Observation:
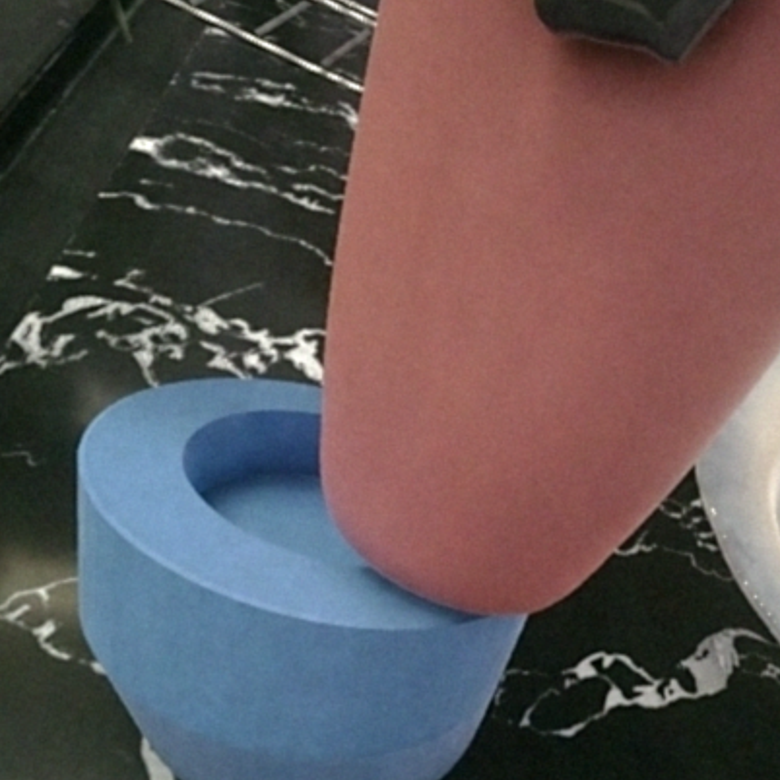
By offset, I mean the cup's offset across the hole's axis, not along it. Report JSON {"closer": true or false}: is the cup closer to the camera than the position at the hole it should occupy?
{"closer": true}

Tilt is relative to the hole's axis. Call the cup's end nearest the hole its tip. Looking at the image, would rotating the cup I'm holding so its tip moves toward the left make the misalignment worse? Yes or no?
Yes

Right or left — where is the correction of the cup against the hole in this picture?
Left

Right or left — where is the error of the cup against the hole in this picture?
Right

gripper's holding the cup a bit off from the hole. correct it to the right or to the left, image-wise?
to the left
